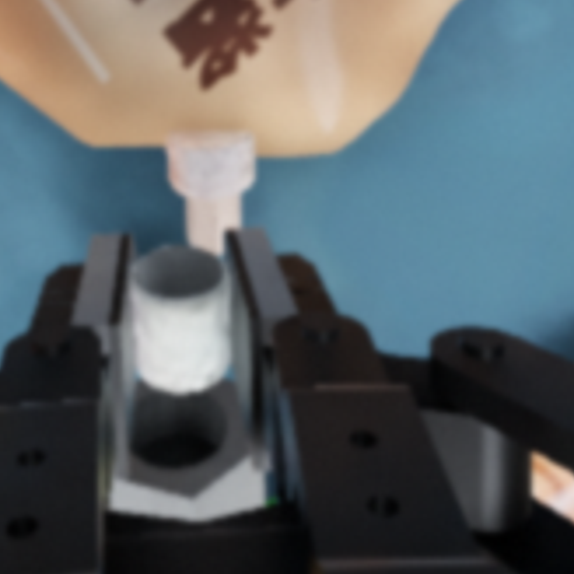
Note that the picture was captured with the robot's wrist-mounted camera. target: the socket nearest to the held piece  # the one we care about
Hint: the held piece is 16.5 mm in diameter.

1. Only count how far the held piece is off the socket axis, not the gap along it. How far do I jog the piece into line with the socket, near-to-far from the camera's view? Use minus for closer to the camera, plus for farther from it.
+1.3 mm

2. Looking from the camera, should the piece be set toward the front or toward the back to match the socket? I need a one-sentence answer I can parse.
It should be set toward the back.

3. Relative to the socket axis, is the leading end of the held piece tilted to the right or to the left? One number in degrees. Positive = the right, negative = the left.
-1
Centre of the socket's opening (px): [175, 425]
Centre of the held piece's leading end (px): [182, 362]
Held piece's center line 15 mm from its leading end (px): [180, 291]
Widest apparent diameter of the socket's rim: 105 px
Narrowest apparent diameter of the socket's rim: 81 px
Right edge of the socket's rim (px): [228, 422]
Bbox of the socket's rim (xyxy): [122, 387, 227, 468]
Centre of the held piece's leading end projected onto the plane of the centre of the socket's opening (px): [186, 430]
